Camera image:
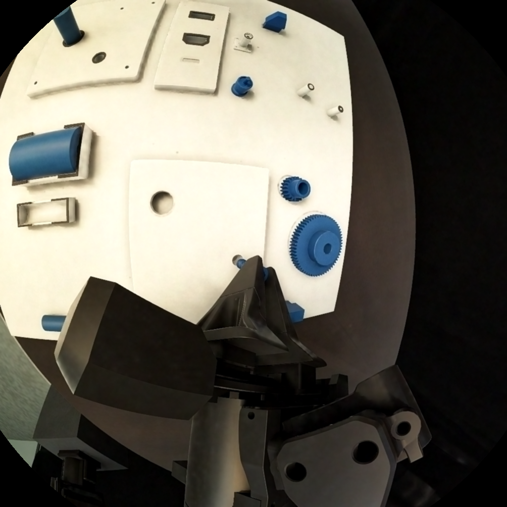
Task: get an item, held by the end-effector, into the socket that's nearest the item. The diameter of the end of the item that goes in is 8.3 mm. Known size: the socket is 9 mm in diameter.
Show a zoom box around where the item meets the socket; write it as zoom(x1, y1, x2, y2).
zoom(180, 220, 280, 320)
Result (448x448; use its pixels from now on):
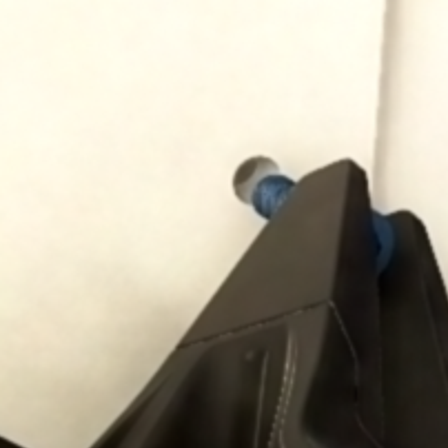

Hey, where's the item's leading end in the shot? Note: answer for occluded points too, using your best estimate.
(272, 195)

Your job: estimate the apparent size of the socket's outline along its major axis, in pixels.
51

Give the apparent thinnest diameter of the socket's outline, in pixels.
46

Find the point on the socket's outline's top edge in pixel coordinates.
(257, 156)

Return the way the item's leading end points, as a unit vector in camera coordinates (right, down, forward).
[-0.54, -0.27, 0.80]

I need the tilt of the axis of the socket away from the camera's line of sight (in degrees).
24.0

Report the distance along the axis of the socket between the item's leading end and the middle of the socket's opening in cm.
0.11 cm

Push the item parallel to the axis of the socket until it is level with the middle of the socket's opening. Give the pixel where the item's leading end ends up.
(270, 193)

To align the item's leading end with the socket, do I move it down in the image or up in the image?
up

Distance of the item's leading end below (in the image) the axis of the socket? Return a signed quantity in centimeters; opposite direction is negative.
+0.25

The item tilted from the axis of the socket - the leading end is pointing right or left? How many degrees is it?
Unclear from this view: probably between 23.0° left and 5.0° right. I'd look again from closer, or from another side.

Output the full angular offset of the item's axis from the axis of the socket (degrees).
10.7

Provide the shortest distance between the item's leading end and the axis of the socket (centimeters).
0.34
